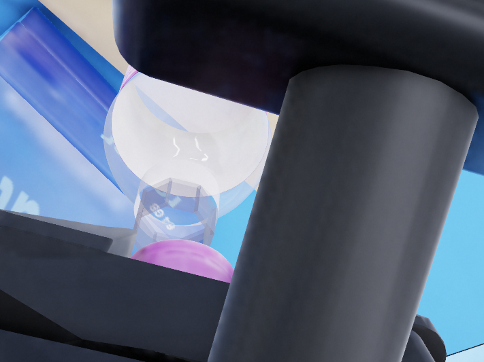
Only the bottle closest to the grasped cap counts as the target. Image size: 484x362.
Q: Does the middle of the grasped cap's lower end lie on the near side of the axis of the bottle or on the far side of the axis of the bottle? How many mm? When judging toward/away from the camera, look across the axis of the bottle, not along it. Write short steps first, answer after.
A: Leading end at (180, 281), bottle at (172, 236)
Gap along the axis ≈ 20.7 mm
Pushed straight on, it lands at (186, 232)
Its miss has a component of 5.8 px to the near side
Scale that way ≈ 2.66 px/mm
Offset = 5.8 / 2.66 = 2.2 mm
=> near side, 2.2 mm

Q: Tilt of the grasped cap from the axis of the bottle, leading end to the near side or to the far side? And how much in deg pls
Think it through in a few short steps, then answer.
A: Leading end at (180, 281)
10 mm back along its center line: (176, 309)
If it were straight, that would be at (176, 308)
The difference has a component of 1.3 px to the far side
At about 2.84 px/mm, that's 1.3 / 2.84 = 0.5 mm
Its back end leans asin(0.5 / 10) = 3° that way, so its leading end points to the near side
=> near side, 3°
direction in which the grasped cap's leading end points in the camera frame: [0.00, -0.60, 0.80]
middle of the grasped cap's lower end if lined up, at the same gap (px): (164, 285)
